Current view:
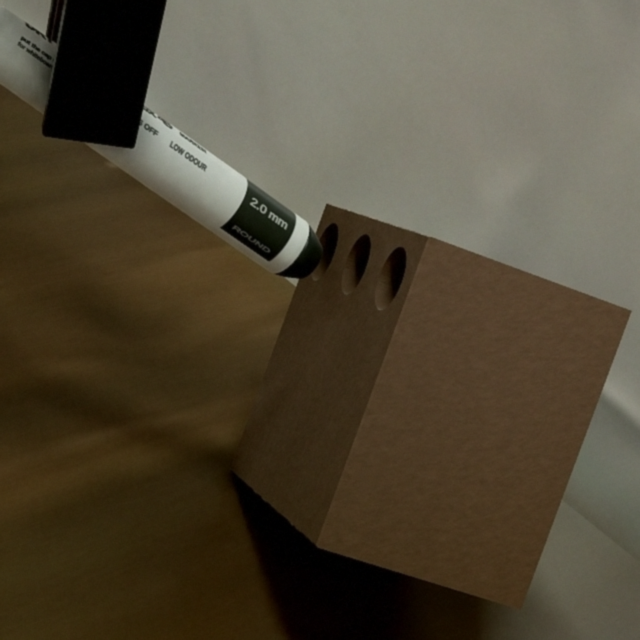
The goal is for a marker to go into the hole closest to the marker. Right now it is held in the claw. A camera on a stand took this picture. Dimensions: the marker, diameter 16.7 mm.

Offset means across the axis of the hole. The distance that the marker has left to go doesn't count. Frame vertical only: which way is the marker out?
Toward the bottom

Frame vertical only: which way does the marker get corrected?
Toward the top

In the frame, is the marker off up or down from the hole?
down

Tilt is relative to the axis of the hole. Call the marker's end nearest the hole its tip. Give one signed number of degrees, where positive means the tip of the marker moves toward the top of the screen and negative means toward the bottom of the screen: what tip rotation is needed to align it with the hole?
14

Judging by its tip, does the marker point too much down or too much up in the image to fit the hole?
down

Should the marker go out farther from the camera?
Yes

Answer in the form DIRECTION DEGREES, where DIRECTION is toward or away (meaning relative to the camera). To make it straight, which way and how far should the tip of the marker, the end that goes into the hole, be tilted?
toward 8

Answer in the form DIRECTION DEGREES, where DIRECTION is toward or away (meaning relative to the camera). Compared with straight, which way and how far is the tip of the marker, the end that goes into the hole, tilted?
away 8
